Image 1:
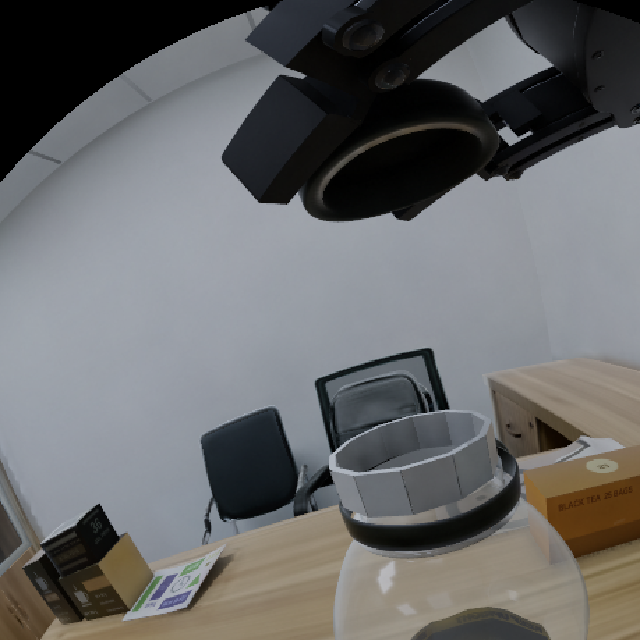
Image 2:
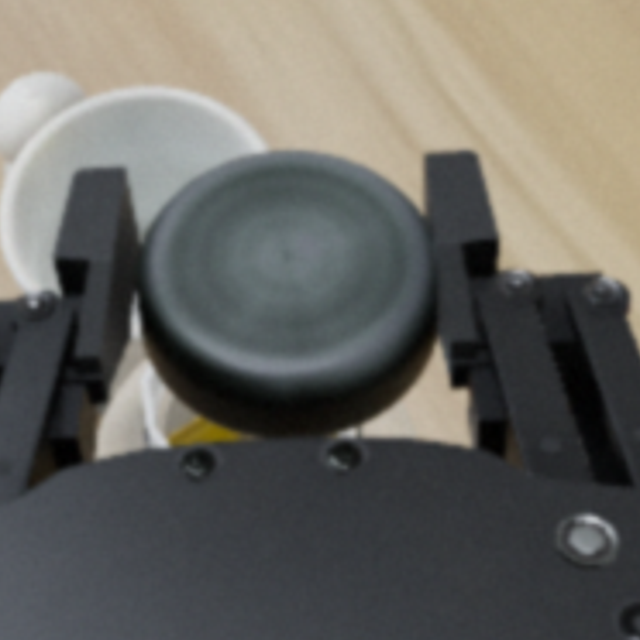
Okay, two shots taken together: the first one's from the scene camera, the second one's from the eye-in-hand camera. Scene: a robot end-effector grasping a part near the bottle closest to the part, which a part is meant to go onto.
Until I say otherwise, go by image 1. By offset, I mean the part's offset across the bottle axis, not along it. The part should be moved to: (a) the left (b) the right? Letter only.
a
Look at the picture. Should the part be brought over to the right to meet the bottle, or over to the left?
left
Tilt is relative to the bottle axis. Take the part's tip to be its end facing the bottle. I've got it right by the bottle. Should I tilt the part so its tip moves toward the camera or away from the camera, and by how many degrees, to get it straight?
Tip away from the camera, 5°
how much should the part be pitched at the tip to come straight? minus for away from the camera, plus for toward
-5°
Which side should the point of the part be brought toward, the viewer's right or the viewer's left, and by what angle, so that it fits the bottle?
The viewer's left, 9°
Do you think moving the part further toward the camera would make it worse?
No
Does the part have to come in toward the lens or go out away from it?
in
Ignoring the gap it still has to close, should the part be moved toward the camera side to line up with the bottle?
Yes
